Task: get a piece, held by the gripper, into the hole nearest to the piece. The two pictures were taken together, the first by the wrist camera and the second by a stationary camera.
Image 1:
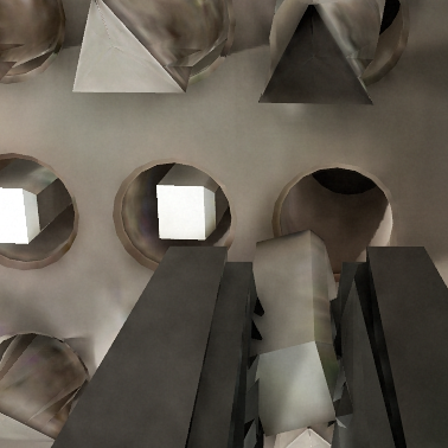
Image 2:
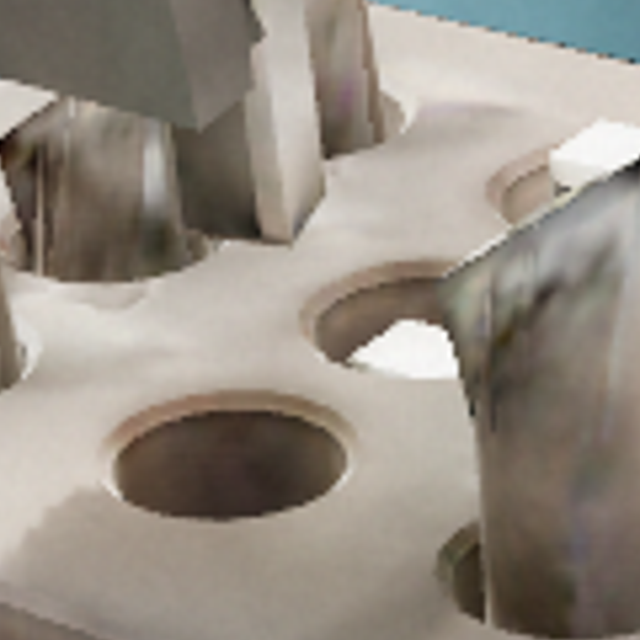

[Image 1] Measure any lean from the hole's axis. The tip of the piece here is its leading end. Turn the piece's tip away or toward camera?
toward
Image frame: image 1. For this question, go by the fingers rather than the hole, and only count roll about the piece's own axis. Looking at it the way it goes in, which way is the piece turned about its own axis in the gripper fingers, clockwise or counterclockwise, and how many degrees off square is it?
15° counterclockwise
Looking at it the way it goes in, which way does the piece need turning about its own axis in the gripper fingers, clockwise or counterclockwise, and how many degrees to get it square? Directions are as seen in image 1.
15° clockwise
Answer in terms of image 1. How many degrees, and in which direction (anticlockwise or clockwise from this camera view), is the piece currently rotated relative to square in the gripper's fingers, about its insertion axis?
15°, anticlockwise
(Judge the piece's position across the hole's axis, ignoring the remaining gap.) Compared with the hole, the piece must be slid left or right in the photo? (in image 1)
Right
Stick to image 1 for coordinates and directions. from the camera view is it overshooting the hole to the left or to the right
to the left
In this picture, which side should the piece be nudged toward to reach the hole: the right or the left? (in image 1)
It should be nudged toward the right.
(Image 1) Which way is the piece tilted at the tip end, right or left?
Left
